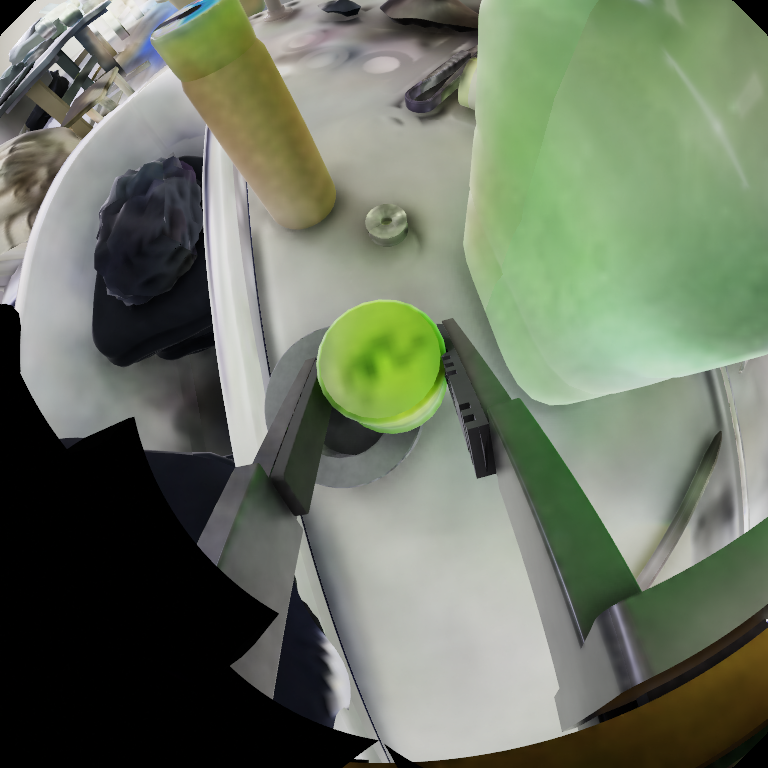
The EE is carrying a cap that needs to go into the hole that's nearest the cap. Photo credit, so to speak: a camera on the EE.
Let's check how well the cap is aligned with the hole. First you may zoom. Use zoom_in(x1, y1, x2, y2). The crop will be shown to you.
zoom_in(260, 300, 600, 640)
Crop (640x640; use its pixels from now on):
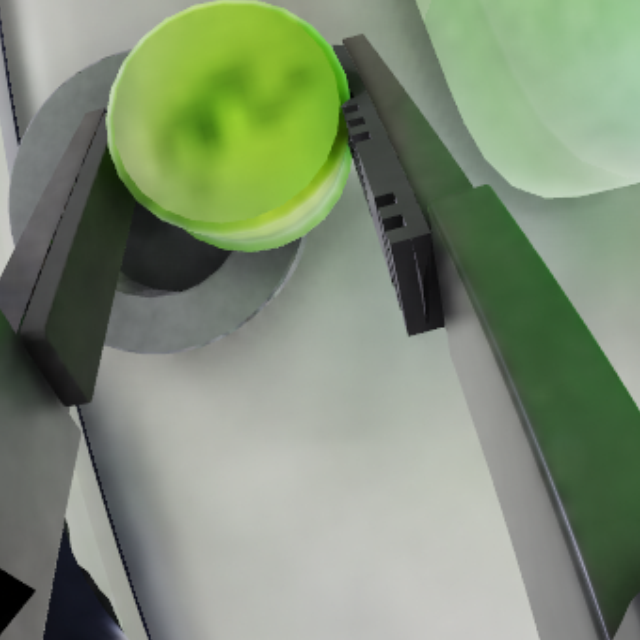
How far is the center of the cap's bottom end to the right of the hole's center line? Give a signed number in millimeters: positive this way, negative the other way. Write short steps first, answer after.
Leading end at (249, 149), hole at (147, 197)
Gap along the axis ≈ 3.5 mm
Pushed straight in, it lands at (251, 151)
Its miss has a component of 103.4 px to the right
Scale that way ≈ 5.27 px/mm
Offset = 103.4 / 5.27 = 19.6 mm
Answer: 19.6
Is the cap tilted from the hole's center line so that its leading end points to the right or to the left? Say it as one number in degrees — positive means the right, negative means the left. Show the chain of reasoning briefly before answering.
Leading end at (249, 149)
30 mm back along its center line: (212, 105)
If it were straight, that would be at (223, 116)
The difference has a component of 11.7 px to the left
At about 7.22 px/mm, that's 11.7 / 7.22 = 1.6 mm
Its back end leans asin(1.6 / 30) = 3° that way, so its leading end points to the right
Answer: 3
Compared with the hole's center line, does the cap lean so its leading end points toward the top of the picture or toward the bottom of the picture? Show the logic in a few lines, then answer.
Leading end at (249, 149)
30 mm back along its center line: (212, 105)
If it were straight, that would be at (223, 116)
The difference has a component of 11.1 px toward the top of the picture
At about 7.15 px/mm, that's 11.1 / 7.15 = 1.6 mm
Its back end leans asin(1.6 / 30) = 3° that way, so its leading end points toward the bottom of the picture
Answer: down
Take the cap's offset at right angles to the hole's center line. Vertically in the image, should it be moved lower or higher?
Lower
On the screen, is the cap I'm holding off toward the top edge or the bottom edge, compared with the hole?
top
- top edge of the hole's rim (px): (149, 98)
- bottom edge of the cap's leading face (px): (248, 252)
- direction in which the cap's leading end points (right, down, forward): [0.19, 0.19, 0.96]
